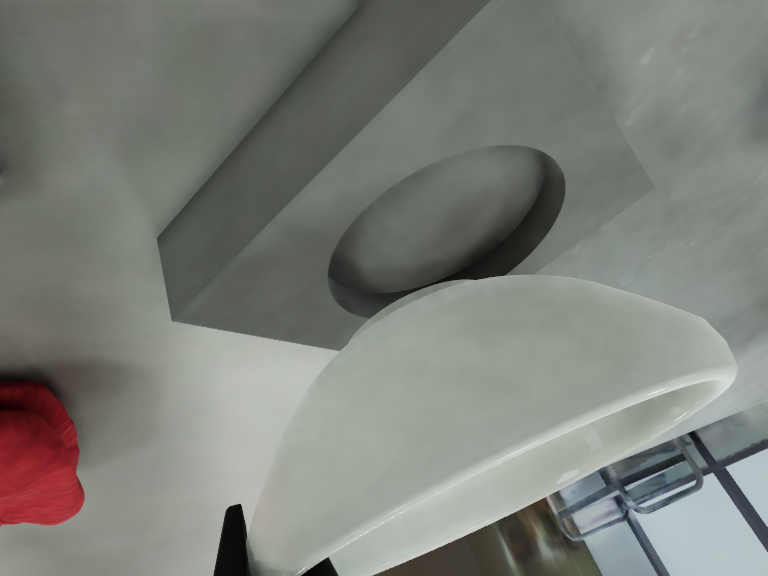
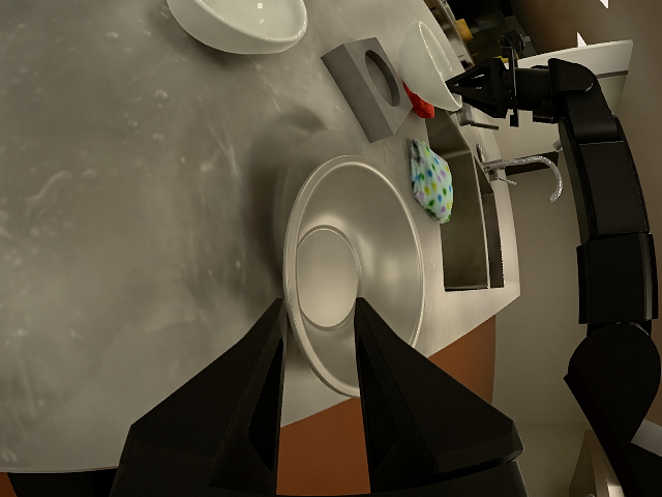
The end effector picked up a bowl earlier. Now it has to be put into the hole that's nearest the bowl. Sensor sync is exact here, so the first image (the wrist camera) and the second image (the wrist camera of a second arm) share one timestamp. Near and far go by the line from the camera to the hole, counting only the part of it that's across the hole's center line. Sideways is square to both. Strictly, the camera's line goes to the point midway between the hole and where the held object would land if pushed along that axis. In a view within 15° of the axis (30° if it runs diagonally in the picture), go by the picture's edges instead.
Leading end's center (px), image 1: (420, 330)
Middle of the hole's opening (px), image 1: (449, 246)
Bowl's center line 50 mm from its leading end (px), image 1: (503, 495)
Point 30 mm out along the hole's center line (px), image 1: (491, 322)
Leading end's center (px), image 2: (407, 77)
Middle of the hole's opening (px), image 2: (383, 77)
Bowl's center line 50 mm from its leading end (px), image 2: (442, 63)
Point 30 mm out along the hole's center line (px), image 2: (404, 69)
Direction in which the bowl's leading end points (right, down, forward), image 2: [-0.74, 0.12, 0.66]
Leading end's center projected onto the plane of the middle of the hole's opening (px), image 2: (391, 83)
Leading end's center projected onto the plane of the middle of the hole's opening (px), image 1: (391, 266)

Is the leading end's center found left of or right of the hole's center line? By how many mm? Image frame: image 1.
Left, 19.6 mm

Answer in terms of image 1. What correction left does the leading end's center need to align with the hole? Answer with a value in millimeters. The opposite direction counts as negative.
-19.6

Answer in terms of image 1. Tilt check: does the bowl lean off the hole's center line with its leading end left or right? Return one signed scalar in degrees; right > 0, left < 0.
-1.4

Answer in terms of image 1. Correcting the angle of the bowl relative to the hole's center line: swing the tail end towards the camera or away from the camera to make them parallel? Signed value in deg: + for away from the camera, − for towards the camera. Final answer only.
-0.5

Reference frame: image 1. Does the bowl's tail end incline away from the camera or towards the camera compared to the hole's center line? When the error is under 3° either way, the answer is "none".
none

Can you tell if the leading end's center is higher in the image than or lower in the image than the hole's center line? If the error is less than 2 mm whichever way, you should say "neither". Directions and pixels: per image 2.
Lower
